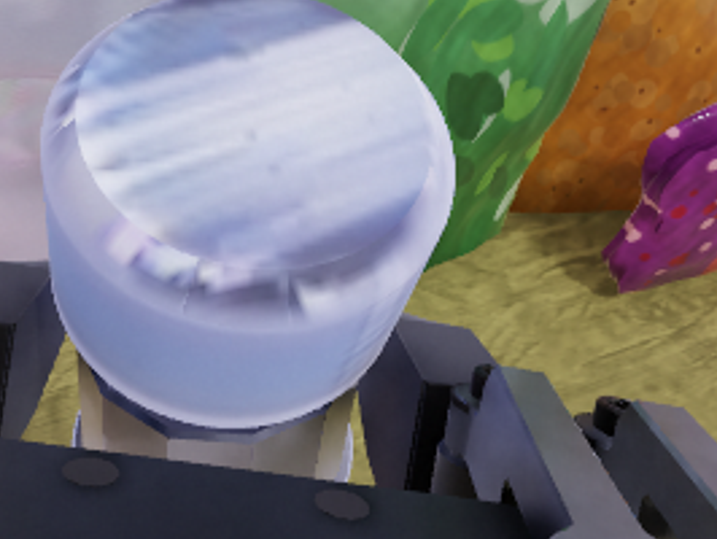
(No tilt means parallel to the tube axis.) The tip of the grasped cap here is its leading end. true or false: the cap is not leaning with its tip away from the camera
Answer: false

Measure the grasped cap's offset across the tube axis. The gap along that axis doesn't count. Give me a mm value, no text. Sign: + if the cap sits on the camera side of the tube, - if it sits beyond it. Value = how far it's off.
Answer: 2.2

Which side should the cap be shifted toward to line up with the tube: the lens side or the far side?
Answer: the far side

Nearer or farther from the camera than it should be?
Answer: nearer

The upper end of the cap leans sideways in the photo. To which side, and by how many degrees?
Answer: Right, 4°

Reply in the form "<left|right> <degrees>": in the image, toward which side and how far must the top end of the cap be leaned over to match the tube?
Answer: left 4
